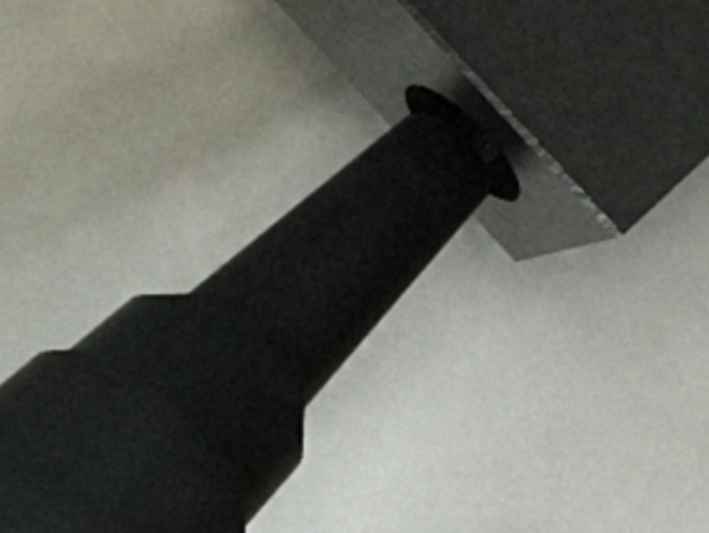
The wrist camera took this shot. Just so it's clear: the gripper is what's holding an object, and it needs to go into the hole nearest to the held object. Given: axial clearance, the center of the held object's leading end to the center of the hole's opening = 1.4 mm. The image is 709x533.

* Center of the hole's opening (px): (461, 143)
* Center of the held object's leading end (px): (444, 157)
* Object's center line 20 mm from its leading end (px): (289, 307)
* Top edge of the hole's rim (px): (406, 87)
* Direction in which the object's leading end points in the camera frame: [0.72, -0.67, 0.19]
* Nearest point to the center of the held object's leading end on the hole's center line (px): (450, 154)
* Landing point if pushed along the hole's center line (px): (456, 147)

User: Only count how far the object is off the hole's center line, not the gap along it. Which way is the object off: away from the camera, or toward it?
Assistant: away

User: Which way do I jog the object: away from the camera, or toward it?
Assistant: toward

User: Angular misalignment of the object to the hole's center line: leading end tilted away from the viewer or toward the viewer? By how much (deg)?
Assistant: 12 deg away

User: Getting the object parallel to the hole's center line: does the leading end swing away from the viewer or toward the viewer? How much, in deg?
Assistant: 12 deg toward
